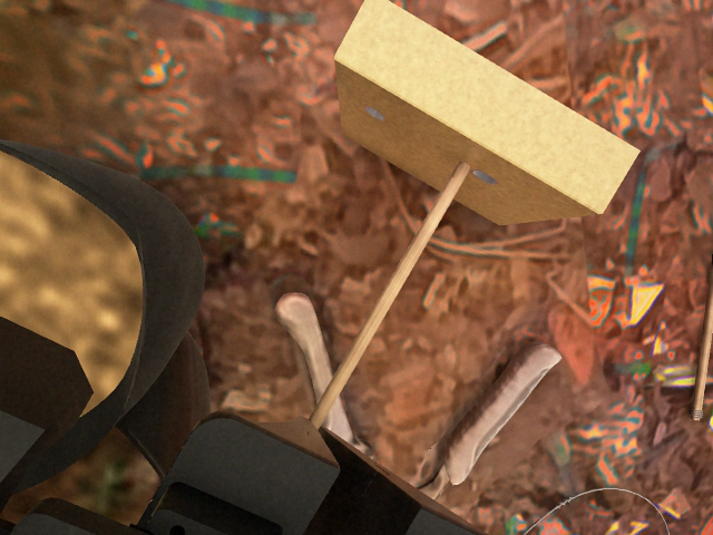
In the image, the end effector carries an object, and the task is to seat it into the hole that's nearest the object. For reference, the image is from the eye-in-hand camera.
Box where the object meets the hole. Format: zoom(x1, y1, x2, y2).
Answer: zoom(420, 90, 540, 210)
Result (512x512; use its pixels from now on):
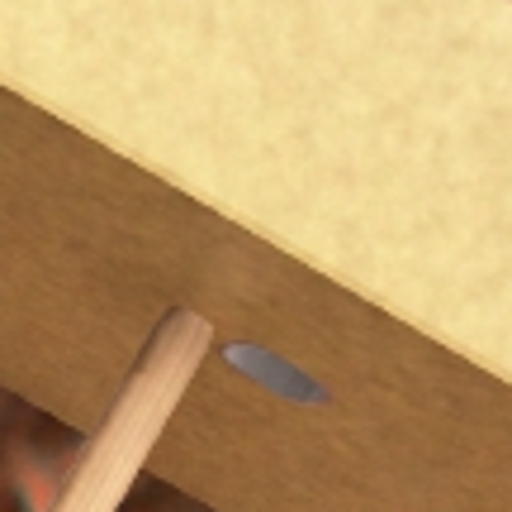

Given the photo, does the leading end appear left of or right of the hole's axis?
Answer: Left

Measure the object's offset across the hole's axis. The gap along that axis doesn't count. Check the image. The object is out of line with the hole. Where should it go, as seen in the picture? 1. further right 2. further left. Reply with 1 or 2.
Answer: 1

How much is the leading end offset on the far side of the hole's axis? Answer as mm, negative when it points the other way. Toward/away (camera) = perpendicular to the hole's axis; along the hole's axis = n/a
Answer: -5.8

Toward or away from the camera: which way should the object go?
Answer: Away from the camera
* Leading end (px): (190, 319)
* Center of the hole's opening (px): (274, 373)
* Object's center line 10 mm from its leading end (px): (134, 416)
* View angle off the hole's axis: 73°
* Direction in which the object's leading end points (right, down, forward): [0.50, -0.86, 0.01]
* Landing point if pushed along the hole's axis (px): (195, 310)
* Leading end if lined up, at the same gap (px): (269, 382)
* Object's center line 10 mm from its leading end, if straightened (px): (133, 419)
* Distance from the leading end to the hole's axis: 10.7 mm
